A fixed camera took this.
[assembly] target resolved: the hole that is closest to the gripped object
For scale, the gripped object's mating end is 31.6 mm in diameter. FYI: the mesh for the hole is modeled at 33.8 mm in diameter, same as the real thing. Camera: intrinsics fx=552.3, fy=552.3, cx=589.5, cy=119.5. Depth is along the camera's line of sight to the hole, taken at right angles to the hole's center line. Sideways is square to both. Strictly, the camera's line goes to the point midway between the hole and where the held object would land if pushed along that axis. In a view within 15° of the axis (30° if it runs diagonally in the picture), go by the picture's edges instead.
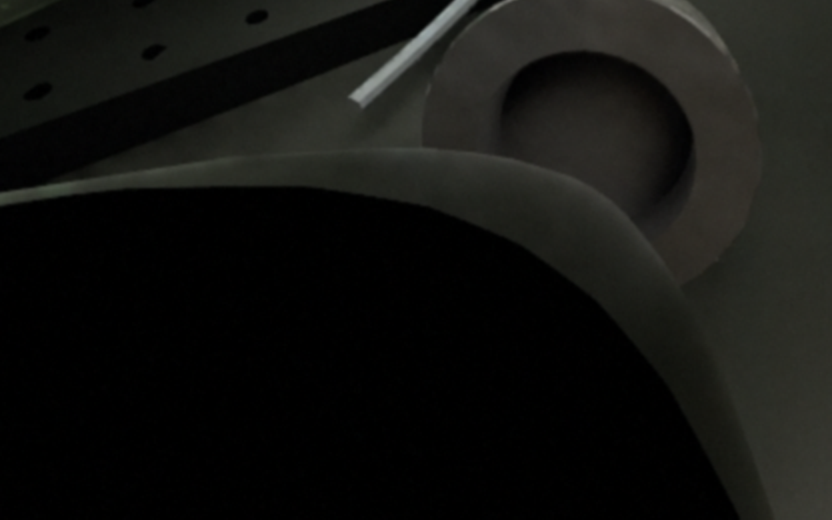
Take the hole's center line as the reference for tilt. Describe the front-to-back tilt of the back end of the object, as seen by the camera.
Leaning toward the camera

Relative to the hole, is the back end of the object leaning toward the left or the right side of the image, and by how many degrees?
Toward the left side, 6 degrees

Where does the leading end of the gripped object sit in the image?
(530, 296)

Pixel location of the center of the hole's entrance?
(583, 160)

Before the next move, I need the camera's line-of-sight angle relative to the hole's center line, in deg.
23

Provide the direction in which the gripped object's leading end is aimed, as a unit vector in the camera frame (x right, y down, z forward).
[0.18, -0.12, 0.98]

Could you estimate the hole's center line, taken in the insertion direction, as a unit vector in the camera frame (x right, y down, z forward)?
[0.13, -0.30, 0.95]

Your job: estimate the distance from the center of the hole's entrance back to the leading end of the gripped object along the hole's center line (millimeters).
35

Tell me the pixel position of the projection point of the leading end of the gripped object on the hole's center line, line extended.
(529, 296)

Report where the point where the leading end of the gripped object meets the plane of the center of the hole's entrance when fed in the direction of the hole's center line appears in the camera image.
(584, 160)
